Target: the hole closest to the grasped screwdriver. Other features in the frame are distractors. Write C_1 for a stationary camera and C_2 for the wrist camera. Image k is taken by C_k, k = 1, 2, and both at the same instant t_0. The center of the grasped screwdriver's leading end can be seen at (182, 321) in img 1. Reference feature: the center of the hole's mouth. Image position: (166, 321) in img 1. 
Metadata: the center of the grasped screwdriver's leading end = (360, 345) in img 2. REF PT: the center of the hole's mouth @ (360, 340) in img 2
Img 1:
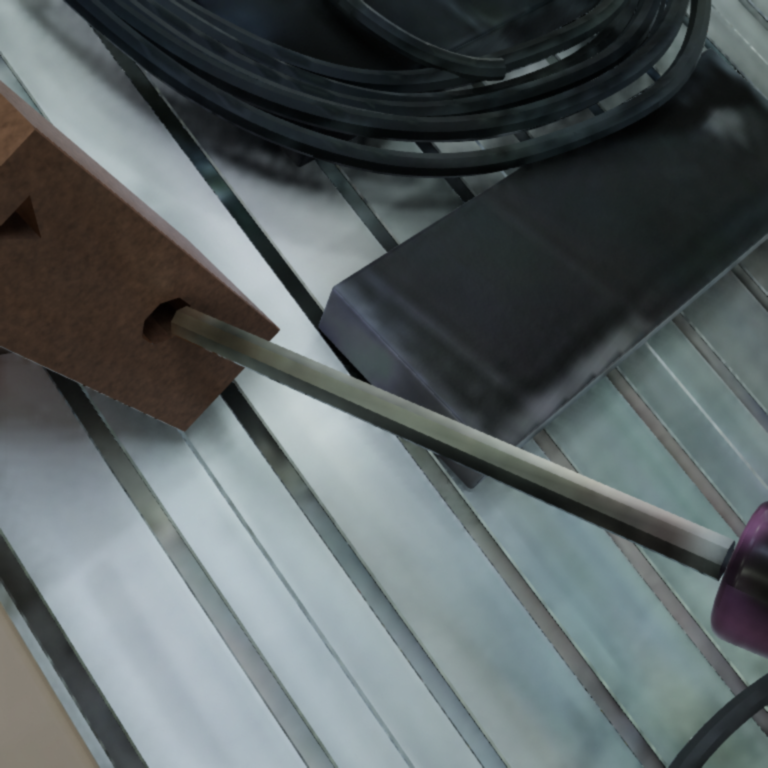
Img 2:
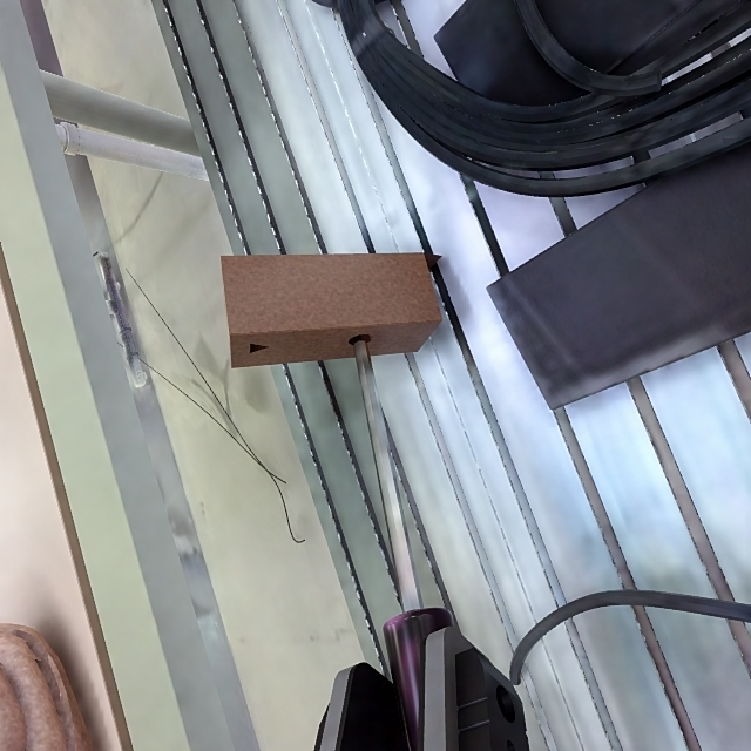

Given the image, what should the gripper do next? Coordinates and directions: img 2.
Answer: Tilt the grasped screwdriver's tail end 19° to the far side, pivoting on its leading end. Move the grasped screwdriver 2.5 mm to the far side. Then slide it straight in.
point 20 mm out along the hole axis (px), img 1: (233, 390)
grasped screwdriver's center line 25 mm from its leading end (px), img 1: (288, 368)
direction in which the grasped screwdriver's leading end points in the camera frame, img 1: [-0.81, -0.34, 0.48]
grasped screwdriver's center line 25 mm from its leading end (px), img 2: (370, 394)
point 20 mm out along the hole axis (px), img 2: (370, 384)
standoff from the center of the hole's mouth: 3.5 mm
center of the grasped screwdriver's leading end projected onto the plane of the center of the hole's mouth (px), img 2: (358, 337)
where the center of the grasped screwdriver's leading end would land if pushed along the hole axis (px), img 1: (171, 310)
